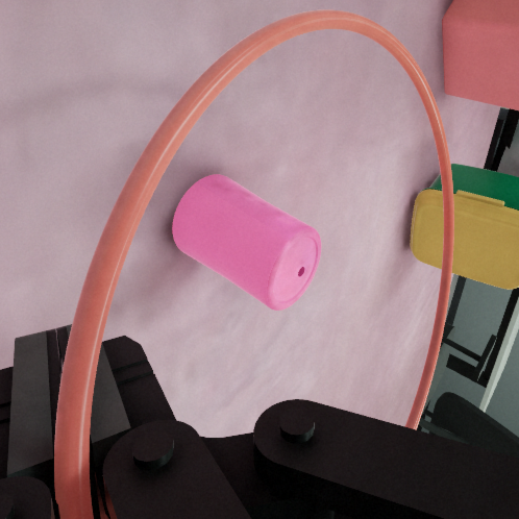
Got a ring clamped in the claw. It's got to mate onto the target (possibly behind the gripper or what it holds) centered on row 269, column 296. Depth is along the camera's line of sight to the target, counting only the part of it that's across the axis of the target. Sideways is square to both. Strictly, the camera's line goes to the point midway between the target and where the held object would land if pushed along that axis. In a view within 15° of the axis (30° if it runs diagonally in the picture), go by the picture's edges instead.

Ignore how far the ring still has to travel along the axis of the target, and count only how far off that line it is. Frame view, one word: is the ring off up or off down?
down

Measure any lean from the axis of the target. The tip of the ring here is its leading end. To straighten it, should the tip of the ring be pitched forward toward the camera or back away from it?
The tip should be pitched forward toward the camera.

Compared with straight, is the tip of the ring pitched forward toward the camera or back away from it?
The tip is pitched back away from the camera.

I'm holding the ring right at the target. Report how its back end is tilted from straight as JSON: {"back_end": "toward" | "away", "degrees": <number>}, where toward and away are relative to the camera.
{"back_end": "toward", "degrees": 9}

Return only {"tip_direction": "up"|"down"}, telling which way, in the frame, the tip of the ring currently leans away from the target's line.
{"tip_direction": "down"}

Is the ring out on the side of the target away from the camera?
No

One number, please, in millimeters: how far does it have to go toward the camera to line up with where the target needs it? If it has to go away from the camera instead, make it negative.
-11 mm

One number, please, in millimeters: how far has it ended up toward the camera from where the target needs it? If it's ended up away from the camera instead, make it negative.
+11 mm
